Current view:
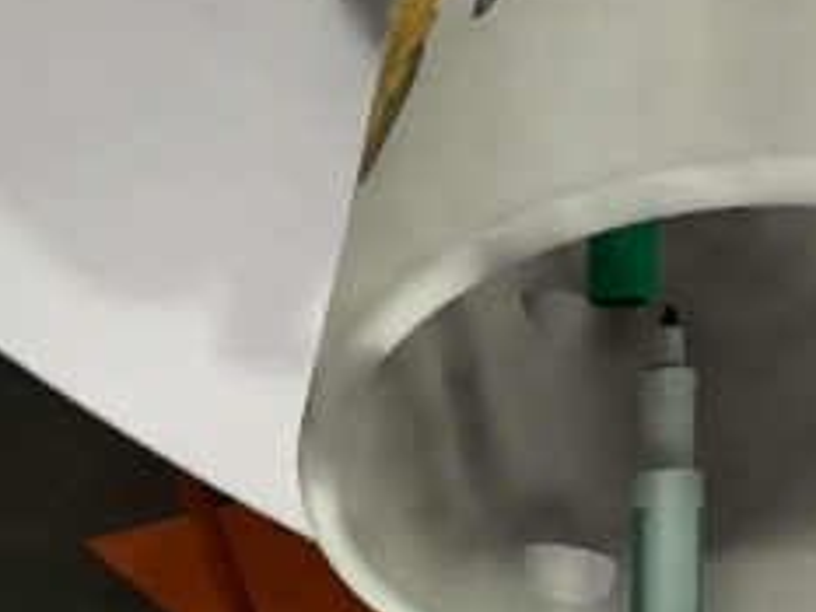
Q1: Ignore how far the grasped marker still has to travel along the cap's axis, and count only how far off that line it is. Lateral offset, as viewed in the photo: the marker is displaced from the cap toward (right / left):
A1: Right
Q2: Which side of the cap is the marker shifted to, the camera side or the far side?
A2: The camera side, 9.3 mm.
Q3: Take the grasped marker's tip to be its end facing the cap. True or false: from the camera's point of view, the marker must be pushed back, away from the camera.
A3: True
